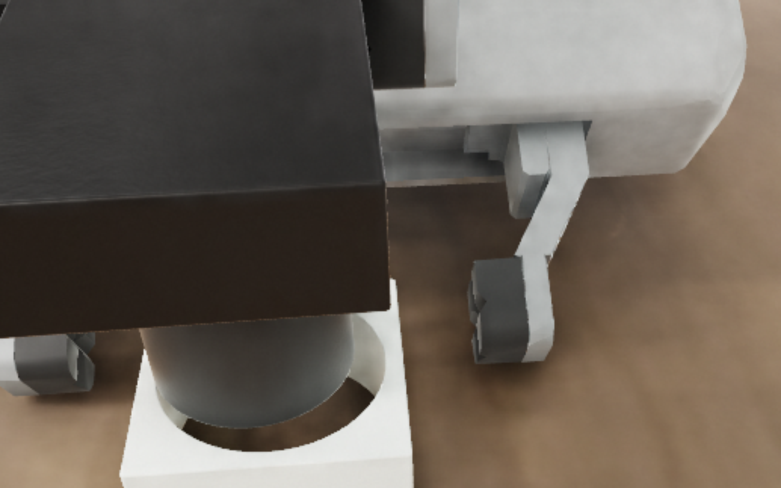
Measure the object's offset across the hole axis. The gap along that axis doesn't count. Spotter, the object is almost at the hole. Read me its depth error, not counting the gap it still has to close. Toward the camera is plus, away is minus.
-2.0 mm

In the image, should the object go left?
No
